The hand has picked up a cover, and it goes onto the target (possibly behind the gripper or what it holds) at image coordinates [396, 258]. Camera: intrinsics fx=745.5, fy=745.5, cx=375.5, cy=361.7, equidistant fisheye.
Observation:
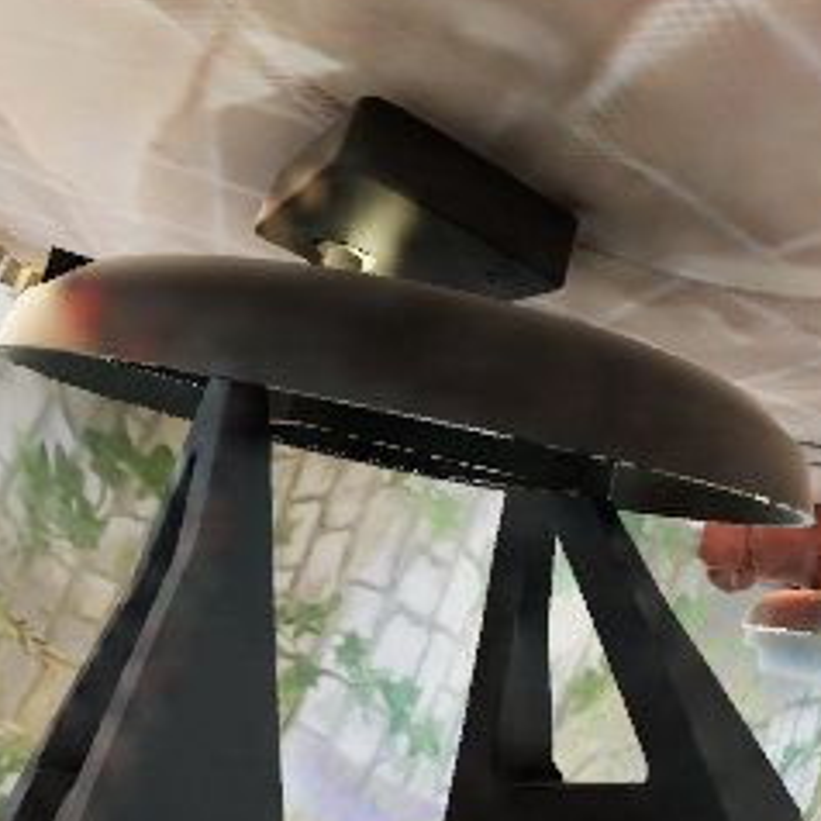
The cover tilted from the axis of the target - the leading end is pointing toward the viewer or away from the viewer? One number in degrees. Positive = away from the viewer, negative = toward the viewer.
-4

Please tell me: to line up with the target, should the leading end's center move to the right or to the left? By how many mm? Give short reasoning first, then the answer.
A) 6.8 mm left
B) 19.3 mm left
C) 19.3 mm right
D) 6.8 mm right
Leading end at (401, 372), target at (396, 258)
Gap along the axis ≈ 22.1 mm
Pushed straight on, it lands at (439, 253)
Its miss has a component of 38.5 px to the right
Scale that way ≈ 5.68 px/mm
Offset = 38.5 / 5.68 = 6.8 mm
Final answer: A

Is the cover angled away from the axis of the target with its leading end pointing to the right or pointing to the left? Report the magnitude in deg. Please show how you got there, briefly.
Leading end at (401, 372)
10 mm back along its center line: (388, 432)
If it were straight, that would be at (382, 430)
The difference has a component of 6.2 px to the right
At about 6.25 px/mm, that's 6.2 / 6.25 = 1.0 mm
Its back end leans asin(1.0 / 10) = 6° that way, so its leading end points to the left
Final answer: left, 6 degrees

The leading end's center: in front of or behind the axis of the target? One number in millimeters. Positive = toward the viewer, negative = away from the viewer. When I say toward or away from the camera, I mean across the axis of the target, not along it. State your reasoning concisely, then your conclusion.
Leading end at (401, 372), target at (396, 258)
Gap along the axis ≈ 22.1 mm
Pushed straight on, it lands at (439, 253)
Its miss has a component of 18.5 px toward the viewer
Scale that way ≈ 2.19 px/mm
Offset = 18.5 / 2.19 = 8.4 mm
Final answer: 8.4
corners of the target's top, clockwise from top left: (245, 234), (340, 157), (574, 291), (433, 326)
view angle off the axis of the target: 68 degrees
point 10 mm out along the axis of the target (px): (380, 308)
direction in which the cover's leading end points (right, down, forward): [0.21, -0.96, 0.17]
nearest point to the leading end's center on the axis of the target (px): (359, 371)
